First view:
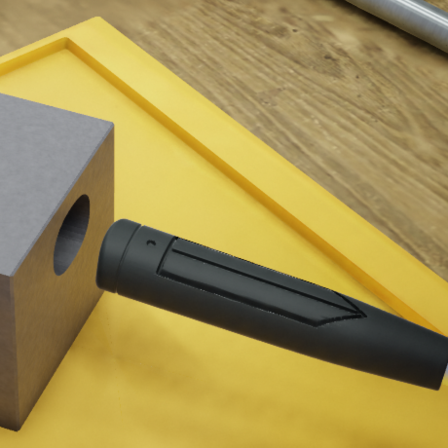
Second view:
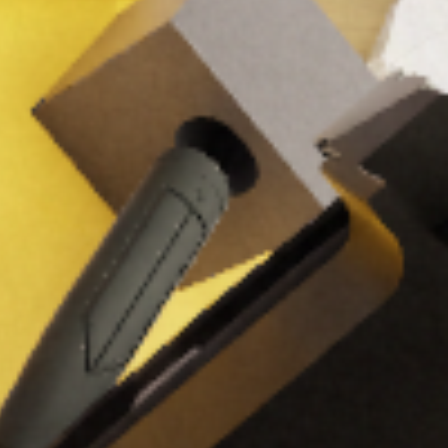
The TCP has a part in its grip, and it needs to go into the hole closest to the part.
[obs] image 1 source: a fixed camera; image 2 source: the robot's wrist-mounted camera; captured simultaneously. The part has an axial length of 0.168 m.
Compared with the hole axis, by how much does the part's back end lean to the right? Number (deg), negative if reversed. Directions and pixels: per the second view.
-1
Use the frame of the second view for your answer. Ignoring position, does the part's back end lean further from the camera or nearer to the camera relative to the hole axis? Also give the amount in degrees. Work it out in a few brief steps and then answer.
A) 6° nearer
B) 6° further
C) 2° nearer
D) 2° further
If it were straight, the part would be seen about 40° from end-on
It's seen about 46° from end-on
Its back end leans 46 - 40 = 6° further from the camera, so its leading end points nearer to the camera
=> B
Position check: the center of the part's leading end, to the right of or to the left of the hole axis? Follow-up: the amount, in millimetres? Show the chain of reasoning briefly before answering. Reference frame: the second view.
Leading end at [196, 174], hole at [216, 156]
Gap along the axis ≈ 8.7 mm
Pushed straight in, it lands at [210, 153]
Its miss has a component of 7.1 px to the left
Scale that way ≈ 4.52 px/mm
Offset = 7.1 / 4.52 = 1.6 mm
=> 1.6 mm left
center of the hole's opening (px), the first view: [71, 234]
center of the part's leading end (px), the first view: [103, 250]
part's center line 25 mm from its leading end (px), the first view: [204, 284]
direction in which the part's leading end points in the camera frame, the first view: [-0.93, -0.31, 0.21]
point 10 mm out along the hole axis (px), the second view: [201, 181]
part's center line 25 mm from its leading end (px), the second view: [149, 247]
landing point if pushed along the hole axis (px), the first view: [69, 240]
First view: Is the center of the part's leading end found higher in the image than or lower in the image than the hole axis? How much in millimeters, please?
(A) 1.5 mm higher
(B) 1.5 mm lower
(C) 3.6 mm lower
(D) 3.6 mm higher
B
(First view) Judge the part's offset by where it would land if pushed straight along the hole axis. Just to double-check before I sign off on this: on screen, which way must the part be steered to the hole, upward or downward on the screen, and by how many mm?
Upward, 1.5 mm
